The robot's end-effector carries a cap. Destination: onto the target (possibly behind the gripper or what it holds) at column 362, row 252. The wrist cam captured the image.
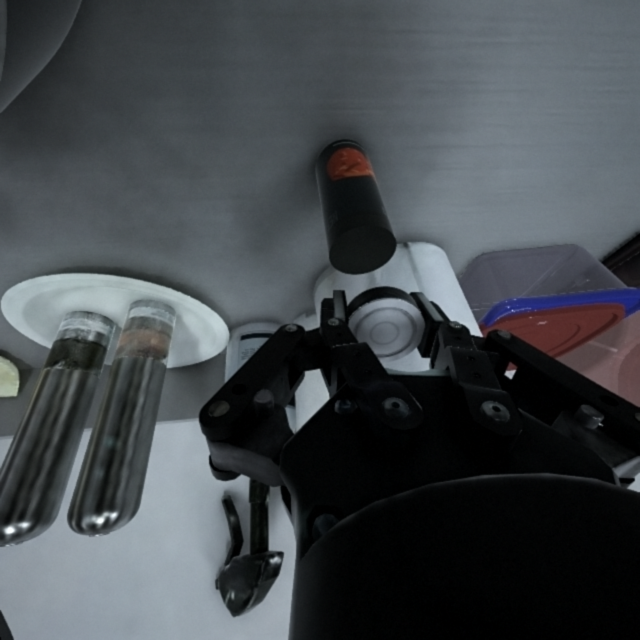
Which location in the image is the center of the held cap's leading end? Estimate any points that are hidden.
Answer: (380, 319)
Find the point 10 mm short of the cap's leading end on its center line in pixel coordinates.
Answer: (383, 330)
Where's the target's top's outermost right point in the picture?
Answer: (397, 242)
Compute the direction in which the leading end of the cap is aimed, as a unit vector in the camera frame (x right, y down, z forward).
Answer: [0.01, -0.57, 0.82]
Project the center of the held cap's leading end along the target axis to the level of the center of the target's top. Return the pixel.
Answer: (366, 262)
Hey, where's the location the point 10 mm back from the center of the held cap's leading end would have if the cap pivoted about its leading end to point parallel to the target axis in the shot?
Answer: (384, 335)
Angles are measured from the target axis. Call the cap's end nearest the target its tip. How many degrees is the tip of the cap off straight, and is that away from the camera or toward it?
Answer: 25.6°, away from the camera
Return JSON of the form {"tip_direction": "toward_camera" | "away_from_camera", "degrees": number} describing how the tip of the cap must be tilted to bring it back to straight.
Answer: {"tip_direction": "toward_camera", "degrees": 25.6}
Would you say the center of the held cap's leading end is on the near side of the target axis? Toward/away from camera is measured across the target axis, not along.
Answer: no
